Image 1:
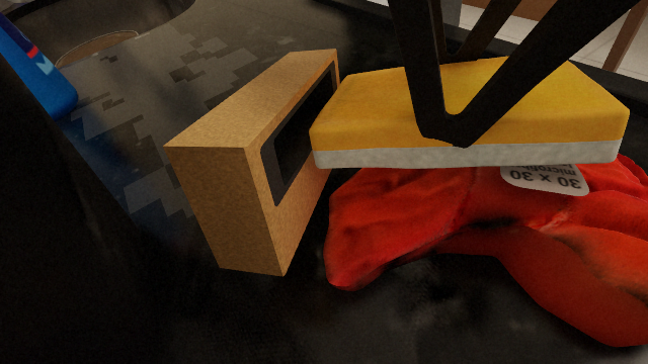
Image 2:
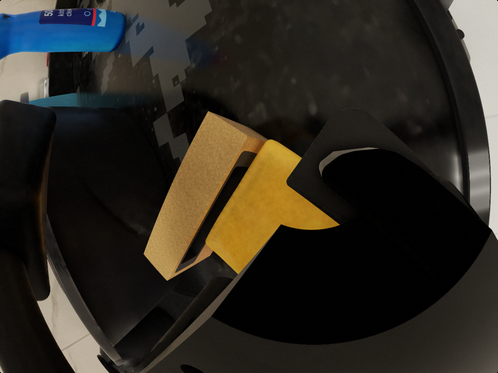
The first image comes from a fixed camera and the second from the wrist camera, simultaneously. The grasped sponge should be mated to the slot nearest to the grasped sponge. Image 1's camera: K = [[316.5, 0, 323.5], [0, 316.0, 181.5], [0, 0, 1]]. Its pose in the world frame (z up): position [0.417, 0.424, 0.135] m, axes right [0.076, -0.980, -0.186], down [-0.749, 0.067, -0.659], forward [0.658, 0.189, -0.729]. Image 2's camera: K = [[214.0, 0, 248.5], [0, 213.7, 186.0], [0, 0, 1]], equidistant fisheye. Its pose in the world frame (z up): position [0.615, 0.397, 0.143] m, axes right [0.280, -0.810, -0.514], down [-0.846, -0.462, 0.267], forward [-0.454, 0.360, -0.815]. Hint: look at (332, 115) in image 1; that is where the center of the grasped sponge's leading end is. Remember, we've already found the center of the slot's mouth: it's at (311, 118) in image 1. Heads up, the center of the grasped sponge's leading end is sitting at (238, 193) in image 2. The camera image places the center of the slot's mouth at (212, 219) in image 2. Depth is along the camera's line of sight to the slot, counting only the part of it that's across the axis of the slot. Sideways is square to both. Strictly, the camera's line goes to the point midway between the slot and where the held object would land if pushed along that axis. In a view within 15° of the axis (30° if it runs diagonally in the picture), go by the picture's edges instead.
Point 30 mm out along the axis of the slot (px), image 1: (379, 117)
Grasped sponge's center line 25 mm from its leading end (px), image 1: (381, 111)
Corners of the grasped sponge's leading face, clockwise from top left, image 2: (266, 137), (277, 143), (219, 235), (202, 241)
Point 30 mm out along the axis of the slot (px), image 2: (248, 250)
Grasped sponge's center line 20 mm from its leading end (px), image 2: (263, 213)
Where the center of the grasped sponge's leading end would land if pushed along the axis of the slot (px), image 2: (235, 190)
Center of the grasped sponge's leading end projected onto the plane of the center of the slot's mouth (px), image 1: (326, 115)
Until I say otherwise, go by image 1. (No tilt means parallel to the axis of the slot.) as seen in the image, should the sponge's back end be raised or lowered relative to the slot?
it should be lowered.
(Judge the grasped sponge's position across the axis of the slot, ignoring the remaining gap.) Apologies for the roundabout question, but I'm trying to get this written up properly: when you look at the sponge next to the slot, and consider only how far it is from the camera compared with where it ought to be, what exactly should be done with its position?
Move it closer to the camera
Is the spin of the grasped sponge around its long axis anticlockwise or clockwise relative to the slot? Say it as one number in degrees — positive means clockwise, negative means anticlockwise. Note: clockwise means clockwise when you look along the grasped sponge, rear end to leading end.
+1.3
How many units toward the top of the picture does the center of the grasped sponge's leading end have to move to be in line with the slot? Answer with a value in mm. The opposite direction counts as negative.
-1.3
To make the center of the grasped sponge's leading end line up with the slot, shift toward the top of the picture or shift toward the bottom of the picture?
Down
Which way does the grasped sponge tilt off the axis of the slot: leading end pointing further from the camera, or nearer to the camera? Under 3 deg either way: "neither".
neither
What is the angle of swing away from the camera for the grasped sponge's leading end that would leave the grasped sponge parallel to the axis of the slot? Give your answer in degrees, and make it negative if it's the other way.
-1.5
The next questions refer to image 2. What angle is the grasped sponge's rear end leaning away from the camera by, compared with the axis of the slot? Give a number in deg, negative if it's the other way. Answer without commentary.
-3.4
